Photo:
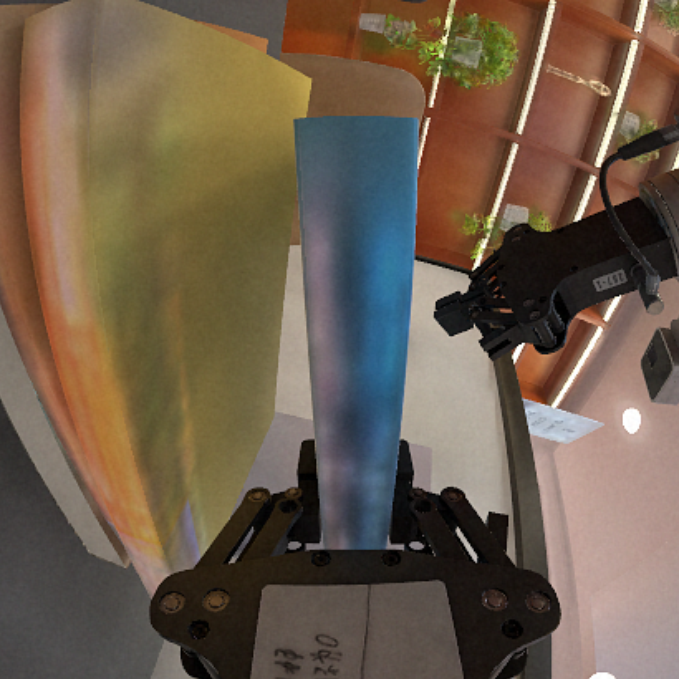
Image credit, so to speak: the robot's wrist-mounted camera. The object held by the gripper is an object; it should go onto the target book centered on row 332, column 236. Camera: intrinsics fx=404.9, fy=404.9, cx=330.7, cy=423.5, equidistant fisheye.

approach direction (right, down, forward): [-0.97, -0.23, 0.04]
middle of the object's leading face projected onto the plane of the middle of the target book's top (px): [248, 380]
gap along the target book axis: 41 mm
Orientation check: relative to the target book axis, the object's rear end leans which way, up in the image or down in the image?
up
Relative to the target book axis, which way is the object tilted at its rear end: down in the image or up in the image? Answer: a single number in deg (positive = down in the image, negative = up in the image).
-13
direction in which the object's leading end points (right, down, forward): [-1.00, 0.00, 0.05]
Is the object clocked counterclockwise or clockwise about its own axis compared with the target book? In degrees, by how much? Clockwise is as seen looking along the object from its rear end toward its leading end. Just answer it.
1° clockwise
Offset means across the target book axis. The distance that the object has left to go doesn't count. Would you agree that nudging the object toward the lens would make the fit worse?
No
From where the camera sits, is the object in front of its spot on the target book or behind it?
behind
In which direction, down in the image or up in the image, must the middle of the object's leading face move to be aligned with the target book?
up
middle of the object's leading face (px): [331, 399]
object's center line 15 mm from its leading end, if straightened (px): [363, 406]
